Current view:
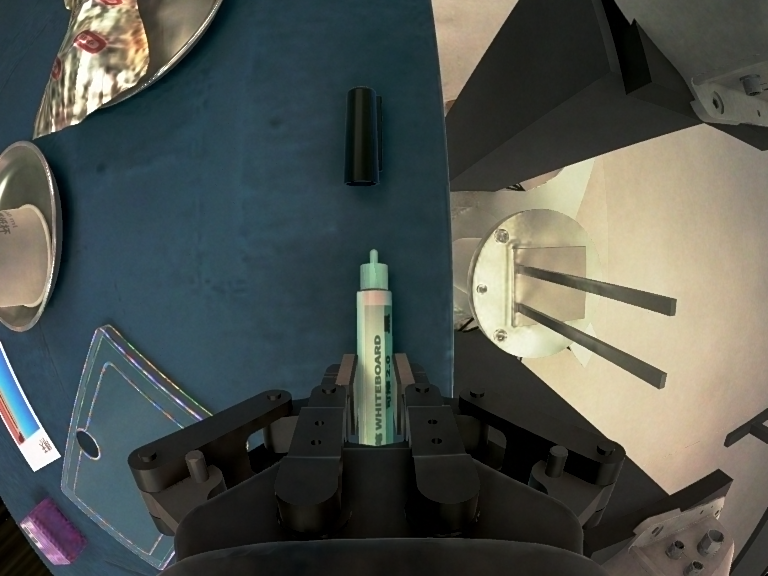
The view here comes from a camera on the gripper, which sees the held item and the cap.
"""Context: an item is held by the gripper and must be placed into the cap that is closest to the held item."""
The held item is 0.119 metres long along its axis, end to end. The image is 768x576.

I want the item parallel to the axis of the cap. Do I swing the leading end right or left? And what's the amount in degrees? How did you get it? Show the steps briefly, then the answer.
Leading end at [373, 249]
50 mm back along its center line: [375, 357]
If it were straight, that would be at [375, 351]
The difference has a component of 0.8 px left
At about 2.11 px/mm, that's 0.8 / 2.11 = 0.4 mm
Its back end leans asin(0.4 / 50) = 0° that way
Final answer: 0°
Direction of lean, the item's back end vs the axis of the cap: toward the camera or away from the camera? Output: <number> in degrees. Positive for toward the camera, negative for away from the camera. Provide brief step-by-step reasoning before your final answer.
If it were straight, the item would be seen about 92° from end-on
It's seen about 76° from end-on
Its back end leans 92 - 76 = 16° toward the camera, so its leading end points away from the camera
Final answer: 16
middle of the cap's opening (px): [361, 183]
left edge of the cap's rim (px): [345, 184]
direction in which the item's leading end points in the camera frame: [-0.01, -0.99, 0.12]
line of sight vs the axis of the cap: 81°
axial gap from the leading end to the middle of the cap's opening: 30.2 mm
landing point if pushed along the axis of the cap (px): [373, 185]
